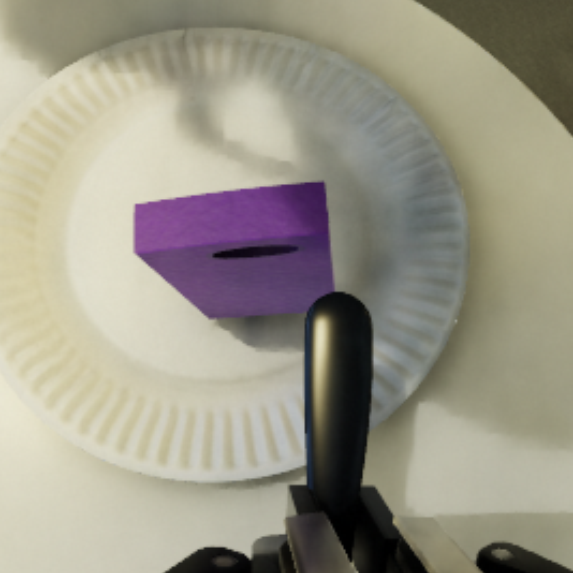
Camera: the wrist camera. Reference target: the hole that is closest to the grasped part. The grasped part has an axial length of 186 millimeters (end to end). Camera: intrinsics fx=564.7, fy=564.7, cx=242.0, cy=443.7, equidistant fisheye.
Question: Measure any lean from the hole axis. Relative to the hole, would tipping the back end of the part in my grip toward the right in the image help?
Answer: Yes
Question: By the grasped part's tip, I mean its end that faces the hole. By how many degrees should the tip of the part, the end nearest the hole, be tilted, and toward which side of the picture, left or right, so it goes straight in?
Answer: 4° to the left
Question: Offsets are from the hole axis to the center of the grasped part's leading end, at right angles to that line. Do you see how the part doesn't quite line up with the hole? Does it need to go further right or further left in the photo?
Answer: It needs to go further left.
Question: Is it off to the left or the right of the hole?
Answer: right
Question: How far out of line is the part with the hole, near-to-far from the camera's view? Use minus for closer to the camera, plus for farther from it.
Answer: +9.2 mm
